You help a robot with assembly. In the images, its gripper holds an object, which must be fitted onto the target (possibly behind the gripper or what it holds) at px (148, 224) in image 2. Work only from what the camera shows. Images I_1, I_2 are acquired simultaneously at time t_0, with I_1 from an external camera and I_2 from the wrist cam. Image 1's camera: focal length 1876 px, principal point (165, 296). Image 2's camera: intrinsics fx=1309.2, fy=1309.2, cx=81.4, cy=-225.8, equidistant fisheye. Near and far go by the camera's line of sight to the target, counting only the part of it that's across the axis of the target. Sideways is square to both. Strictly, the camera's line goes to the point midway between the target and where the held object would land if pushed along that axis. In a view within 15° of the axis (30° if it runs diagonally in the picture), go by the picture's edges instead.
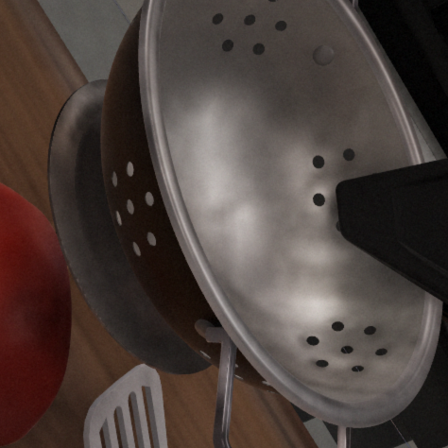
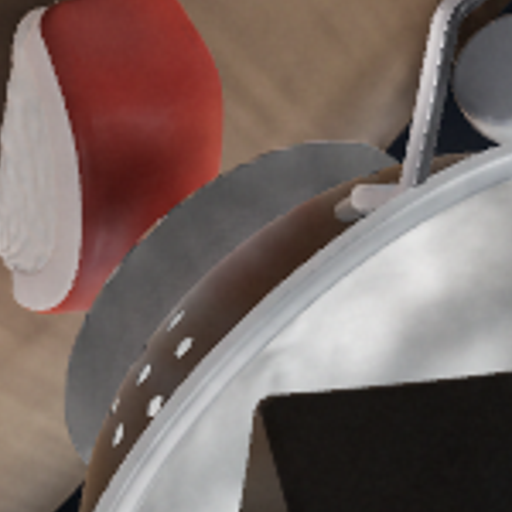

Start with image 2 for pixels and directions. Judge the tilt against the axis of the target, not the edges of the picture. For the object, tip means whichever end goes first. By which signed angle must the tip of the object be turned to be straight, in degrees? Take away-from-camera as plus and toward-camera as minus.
-7°

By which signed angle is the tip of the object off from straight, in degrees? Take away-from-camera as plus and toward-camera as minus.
+7°

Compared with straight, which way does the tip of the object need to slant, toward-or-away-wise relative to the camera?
Toward the camera

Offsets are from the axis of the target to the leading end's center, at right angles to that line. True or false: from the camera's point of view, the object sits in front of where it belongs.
True

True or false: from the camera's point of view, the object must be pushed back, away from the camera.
True
